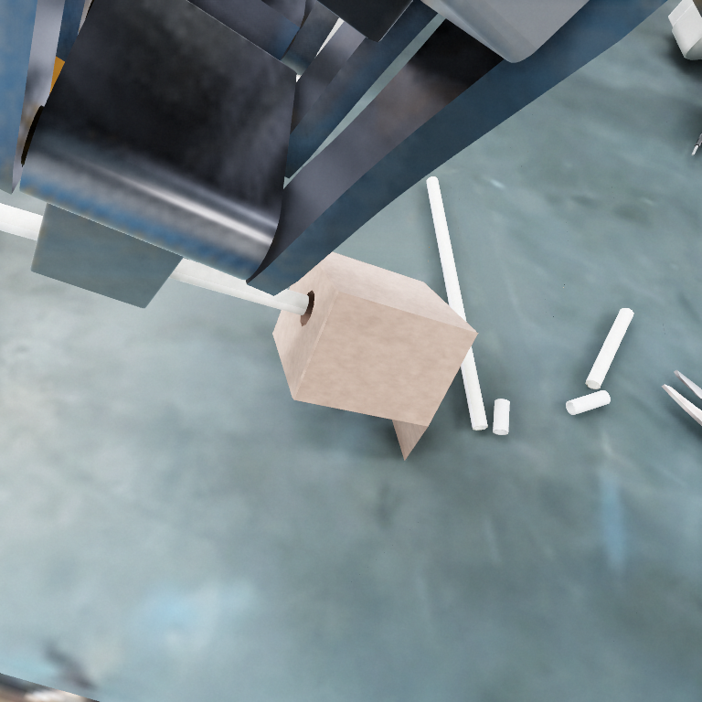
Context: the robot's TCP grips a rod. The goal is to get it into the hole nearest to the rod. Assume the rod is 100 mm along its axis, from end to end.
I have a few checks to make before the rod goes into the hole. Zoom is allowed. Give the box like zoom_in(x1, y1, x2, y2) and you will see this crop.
zoom_in(180, 240, 340, 400)
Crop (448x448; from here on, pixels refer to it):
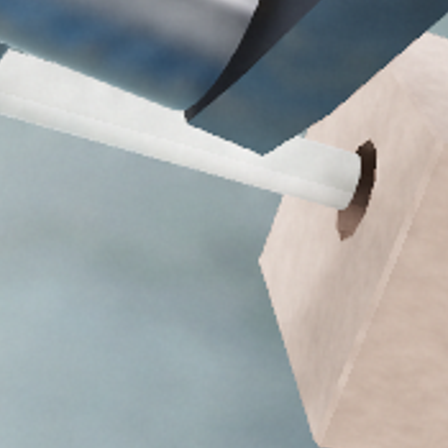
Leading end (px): (349, 182)
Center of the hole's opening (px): (355, 190)
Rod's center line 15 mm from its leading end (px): (190, 136)
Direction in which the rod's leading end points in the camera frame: [0.89, 0.24, 0.39]
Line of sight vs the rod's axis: 73.4°
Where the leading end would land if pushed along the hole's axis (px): (357, 184)

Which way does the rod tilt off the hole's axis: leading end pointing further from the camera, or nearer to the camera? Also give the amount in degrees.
Nearer, 0.9°

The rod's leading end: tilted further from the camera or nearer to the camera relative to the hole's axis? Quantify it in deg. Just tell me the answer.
Nearer, 0.9°
